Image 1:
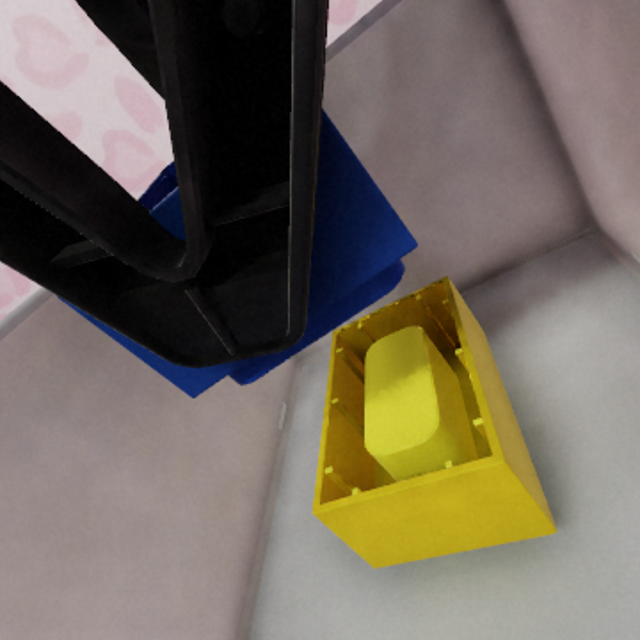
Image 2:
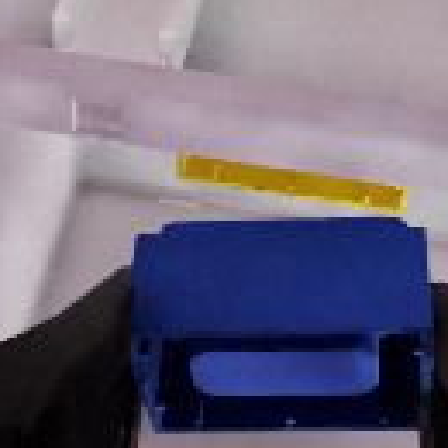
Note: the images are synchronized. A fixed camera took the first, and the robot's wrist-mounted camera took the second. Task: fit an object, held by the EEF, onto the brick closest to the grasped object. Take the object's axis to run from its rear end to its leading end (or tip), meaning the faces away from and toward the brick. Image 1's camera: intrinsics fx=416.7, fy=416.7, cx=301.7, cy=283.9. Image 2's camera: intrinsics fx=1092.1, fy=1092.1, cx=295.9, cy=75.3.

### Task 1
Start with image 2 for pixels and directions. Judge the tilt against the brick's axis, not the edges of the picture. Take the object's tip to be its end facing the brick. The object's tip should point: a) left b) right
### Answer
b
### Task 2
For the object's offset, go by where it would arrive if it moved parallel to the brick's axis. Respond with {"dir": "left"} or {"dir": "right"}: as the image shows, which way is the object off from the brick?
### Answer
{"dir": "right"}
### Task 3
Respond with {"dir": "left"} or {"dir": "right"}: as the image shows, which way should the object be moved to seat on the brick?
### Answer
{"dir": "left"}
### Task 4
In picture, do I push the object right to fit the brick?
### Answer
No
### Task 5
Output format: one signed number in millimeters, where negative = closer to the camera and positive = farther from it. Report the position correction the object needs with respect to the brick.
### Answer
1.6
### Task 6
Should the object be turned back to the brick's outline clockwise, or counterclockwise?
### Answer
clockwise
